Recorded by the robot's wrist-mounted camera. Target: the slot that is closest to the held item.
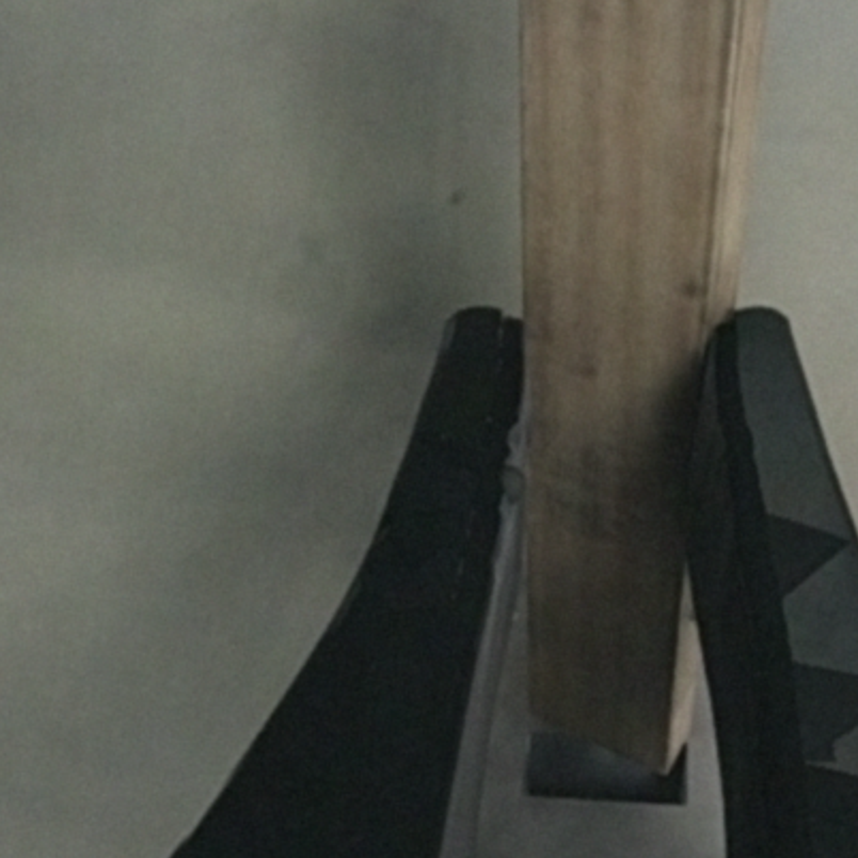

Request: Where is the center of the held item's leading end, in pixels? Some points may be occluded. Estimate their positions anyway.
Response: [609, 722]
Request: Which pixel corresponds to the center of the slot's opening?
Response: [606, 768]
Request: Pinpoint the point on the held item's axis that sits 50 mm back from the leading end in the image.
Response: [625, 396]
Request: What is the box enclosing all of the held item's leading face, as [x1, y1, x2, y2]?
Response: [527, 670, 691, 778]
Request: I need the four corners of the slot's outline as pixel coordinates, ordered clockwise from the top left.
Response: [528, 731], [687, 741], [687, 806], [521, 795]
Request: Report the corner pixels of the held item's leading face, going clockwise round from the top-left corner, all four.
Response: [556, 670], [691, 728], [666, 778], [527, 716]
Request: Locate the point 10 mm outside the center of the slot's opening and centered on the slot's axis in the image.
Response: [609, 714]
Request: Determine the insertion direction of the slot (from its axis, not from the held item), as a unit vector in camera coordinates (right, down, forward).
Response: [-0.05, 0.81, 0.58]
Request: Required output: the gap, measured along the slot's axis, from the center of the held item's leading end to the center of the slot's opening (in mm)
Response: 6.4 mm
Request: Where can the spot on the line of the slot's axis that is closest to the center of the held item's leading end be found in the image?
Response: [608, 733]
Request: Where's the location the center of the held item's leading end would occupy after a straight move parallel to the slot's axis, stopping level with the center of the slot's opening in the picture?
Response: [607, 756]
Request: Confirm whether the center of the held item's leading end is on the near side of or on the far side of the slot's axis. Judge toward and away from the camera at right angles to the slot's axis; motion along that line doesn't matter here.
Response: Far side
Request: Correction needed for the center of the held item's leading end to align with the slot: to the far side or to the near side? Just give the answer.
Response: Near side
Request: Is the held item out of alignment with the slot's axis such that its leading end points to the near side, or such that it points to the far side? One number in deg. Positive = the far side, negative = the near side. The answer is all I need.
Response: 1
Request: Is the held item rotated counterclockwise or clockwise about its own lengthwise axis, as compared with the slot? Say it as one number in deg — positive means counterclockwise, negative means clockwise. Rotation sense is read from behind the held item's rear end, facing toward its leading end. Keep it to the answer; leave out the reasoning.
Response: -23
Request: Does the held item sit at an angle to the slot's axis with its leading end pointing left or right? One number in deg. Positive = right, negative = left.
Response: 1
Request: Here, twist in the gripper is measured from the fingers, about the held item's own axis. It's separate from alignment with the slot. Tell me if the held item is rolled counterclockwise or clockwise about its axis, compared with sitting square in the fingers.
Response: Clockwise
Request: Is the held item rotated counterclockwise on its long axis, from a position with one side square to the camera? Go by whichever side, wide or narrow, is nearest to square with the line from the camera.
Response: No
